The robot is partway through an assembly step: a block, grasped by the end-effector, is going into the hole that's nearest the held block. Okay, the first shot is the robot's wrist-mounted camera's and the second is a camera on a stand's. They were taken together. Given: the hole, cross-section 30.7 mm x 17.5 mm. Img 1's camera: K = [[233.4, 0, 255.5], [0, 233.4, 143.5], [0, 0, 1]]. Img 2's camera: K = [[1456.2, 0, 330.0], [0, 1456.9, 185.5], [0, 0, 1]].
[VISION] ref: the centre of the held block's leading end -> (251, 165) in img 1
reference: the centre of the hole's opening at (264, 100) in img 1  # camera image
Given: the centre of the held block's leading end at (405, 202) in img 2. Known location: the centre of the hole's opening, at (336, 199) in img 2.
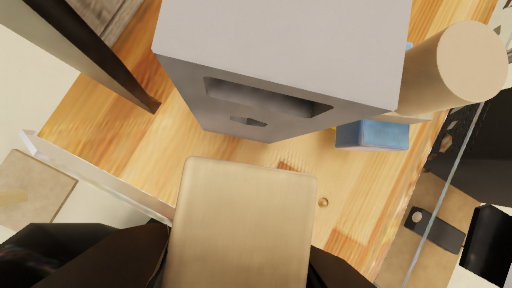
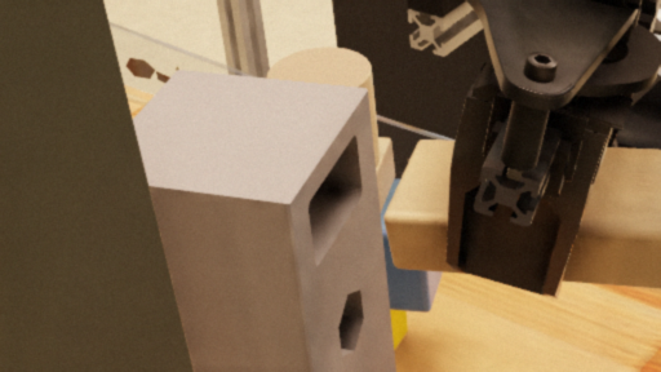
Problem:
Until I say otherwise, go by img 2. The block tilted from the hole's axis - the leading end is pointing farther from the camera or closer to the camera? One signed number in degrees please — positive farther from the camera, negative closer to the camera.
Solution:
+1
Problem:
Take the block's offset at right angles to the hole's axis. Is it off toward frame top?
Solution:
Yes
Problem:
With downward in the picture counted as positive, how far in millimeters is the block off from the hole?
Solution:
-1.3 mm
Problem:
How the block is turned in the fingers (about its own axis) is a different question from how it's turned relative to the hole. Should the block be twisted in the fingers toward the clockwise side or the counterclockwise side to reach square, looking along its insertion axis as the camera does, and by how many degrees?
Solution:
the clockwise side, 6 degrees
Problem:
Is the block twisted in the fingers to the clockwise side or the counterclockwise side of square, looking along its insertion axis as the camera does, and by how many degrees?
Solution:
the counterclockwise side, 6 degrees
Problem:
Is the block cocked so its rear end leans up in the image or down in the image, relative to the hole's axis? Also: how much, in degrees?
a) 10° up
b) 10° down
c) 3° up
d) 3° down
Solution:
c
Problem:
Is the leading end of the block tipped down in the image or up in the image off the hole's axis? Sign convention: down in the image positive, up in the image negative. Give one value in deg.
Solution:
+3
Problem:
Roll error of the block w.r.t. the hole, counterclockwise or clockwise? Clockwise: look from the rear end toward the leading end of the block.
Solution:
Counterclockwise
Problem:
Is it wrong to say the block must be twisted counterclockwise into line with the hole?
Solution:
Yes
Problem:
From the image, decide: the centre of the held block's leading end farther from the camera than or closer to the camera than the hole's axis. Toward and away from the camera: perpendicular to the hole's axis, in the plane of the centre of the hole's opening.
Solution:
Closer
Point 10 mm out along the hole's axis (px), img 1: (257, 139)
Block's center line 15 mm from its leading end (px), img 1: (241, 229)
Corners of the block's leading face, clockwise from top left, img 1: (184, 153), (321, 175), (301, 174), (197, 158)
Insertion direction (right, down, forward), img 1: [0.19, -0.98, 0.08]
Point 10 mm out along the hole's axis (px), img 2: (377, 204)
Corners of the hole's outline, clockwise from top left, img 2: (356, 132), (362, 194), (316, 269), (307, 204)
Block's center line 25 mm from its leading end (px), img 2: (514, 209)
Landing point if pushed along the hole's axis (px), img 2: (334, 193)
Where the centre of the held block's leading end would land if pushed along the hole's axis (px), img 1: (264, 98)
